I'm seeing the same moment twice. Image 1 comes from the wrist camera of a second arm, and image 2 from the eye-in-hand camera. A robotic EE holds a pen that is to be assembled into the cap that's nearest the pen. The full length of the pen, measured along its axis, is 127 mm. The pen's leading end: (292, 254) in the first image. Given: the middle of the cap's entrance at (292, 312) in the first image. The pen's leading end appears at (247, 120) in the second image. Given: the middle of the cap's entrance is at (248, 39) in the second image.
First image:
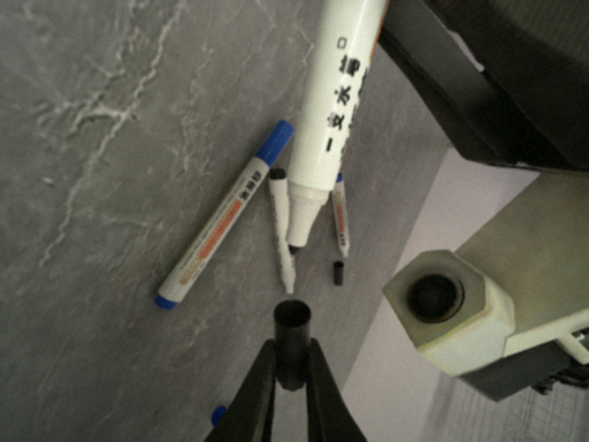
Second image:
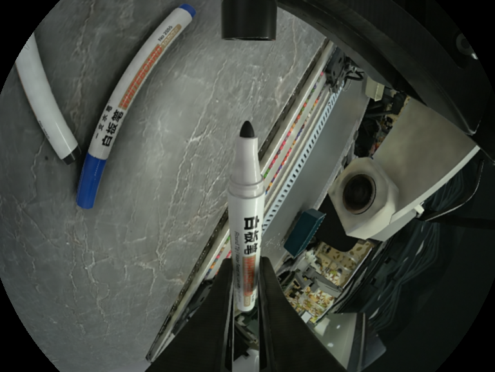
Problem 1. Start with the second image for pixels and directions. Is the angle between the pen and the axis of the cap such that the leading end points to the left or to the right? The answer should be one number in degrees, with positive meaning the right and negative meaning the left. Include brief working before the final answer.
Leading end at (247, 120)
50 mm back along its center line: (245, 239)
If it were straight, that would be at (245, 221)
The difference has a component of 0.3 px to the right
At about 2.17 px/mm, that's 0.3 / 2.17 = 0.1 mm
Its back end leans asin(0.1 / 50) = 0° that way
Answer: 0
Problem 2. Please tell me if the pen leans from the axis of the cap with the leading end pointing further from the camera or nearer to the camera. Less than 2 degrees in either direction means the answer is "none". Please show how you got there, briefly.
Leading end at (247, 120)
50 mm back along its center line: (245, 239)
If it were straight, that would be at (245, 221)
The difference has a component of 19.6 px nearer to the camera
At about 1.8 px/mm, that's 19.6 / 1.8 = 10.9 mm
Its back end leans asin(10.9 / 50) = 13° that way, so its leading end points further from the camera
Answer: further
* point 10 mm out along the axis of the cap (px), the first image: (292, 290)
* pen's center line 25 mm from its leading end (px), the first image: (311, 179)
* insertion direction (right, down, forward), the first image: [0.00, 0.94, 0.35]
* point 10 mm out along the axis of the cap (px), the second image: (247, 74)
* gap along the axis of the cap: 24.3 mm
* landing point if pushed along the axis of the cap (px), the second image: (248, 39)
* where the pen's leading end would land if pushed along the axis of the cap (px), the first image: (292, 312)
